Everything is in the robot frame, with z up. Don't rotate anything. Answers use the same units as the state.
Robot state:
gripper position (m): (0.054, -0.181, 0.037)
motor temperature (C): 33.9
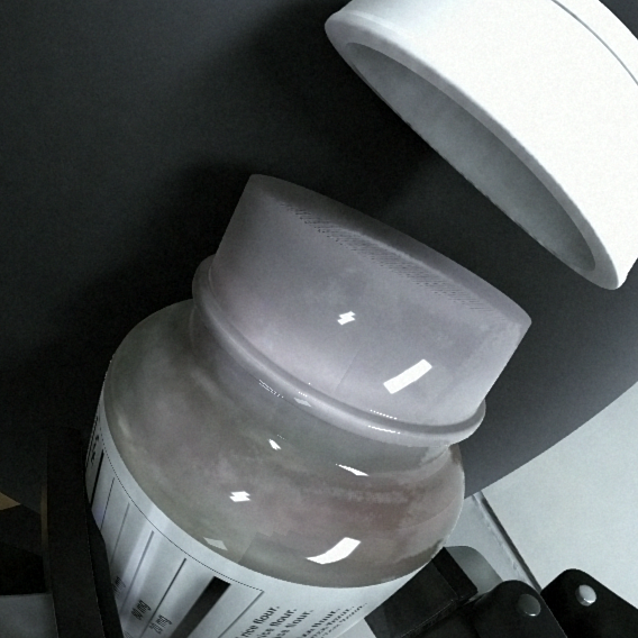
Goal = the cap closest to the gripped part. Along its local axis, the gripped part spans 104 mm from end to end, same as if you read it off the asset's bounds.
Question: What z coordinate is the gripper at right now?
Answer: 0.037 m

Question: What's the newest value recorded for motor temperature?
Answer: 33.9 C
